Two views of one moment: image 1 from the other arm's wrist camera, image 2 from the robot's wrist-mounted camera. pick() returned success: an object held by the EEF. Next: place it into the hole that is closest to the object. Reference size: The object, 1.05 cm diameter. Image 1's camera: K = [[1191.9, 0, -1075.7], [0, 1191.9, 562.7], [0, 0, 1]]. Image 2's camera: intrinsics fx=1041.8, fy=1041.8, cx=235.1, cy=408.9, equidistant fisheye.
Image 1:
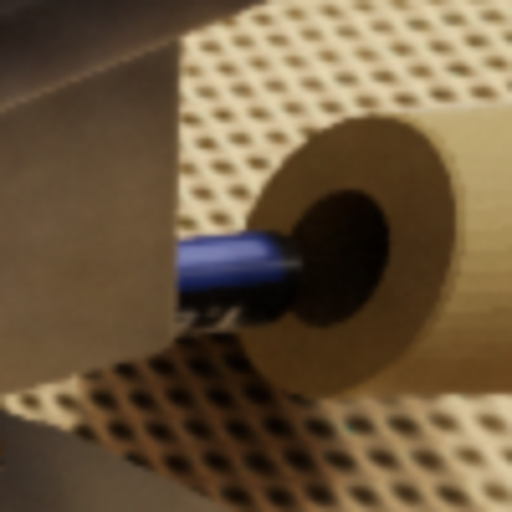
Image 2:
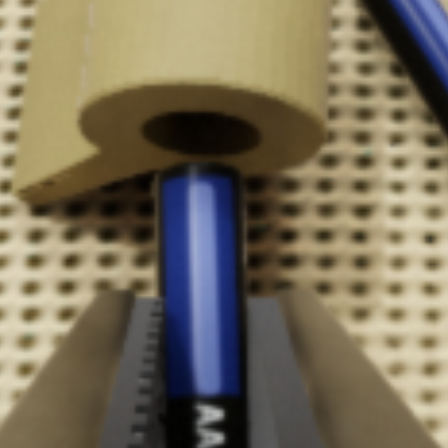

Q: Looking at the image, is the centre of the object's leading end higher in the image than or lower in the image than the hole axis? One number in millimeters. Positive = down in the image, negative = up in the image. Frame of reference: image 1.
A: 1.7

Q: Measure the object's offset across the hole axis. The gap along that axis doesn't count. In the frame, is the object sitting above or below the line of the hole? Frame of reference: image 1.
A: Below

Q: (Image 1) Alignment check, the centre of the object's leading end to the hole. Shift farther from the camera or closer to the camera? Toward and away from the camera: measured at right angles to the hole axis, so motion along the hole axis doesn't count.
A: Closer

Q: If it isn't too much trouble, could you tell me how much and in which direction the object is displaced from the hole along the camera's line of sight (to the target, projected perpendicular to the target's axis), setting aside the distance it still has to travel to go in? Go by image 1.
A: 1.7 mm away from the camera

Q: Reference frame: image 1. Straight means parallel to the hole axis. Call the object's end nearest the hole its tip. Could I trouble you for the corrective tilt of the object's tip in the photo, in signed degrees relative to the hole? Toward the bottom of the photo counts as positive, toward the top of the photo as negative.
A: +4°

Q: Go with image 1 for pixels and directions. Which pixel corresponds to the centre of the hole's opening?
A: (332, 259)

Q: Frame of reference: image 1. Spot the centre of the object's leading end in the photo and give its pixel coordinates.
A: (267, 278)

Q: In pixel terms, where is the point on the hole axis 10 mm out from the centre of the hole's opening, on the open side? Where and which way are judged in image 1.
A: (210, 265)

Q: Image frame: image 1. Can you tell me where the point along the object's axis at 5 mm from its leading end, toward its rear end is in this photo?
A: (210, 283)

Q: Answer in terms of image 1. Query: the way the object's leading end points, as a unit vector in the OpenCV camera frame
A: [0.97, -0.06, -0.24]

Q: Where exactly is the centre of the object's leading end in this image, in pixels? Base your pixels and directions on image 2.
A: (198, 174)

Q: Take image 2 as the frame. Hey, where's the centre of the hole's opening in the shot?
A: (201, 134)

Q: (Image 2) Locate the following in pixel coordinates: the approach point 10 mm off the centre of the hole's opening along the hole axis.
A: (194, 215)

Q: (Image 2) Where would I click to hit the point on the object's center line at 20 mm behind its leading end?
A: (203, 339)

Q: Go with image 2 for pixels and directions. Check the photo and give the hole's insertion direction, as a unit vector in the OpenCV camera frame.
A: [0.06, -0.99, 0.12]

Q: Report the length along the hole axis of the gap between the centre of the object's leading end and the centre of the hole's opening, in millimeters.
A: 4.1

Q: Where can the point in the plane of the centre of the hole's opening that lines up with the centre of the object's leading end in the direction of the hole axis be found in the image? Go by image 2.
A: (201, 142)

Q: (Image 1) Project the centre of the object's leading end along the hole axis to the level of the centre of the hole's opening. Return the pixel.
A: (316, 275)

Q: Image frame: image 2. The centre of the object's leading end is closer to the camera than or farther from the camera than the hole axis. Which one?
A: Farther

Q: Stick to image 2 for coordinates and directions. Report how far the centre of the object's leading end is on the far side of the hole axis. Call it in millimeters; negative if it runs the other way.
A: 2.4
